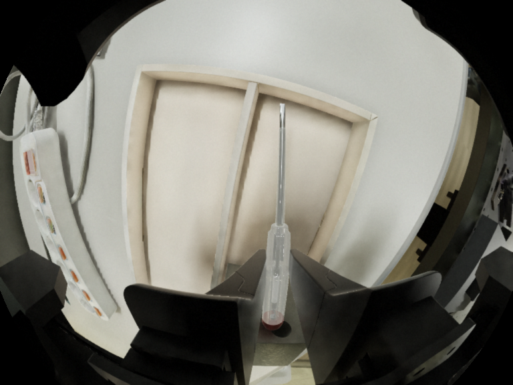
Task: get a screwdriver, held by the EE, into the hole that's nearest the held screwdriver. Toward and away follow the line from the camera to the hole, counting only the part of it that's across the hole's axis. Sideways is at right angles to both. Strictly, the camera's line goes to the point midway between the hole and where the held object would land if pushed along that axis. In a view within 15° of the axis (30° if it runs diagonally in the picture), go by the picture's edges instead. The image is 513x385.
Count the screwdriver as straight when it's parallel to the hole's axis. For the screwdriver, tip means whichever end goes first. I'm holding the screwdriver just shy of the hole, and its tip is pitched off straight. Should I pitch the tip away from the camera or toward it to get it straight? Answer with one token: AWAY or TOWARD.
AWAY
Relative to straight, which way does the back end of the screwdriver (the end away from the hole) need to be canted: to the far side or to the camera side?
Camera side
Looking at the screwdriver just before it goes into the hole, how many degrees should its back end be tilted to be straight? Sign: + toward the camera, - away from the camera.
+2°
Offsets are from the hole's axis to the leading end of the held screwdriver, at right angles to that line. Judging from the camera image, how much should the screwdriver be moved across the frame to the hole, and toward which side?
7 mm toward the right
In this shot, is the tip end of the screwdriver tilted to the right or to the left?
It's tilted to the right.
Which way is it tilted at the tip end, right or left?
right
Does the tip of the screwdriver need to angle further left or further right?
Further left
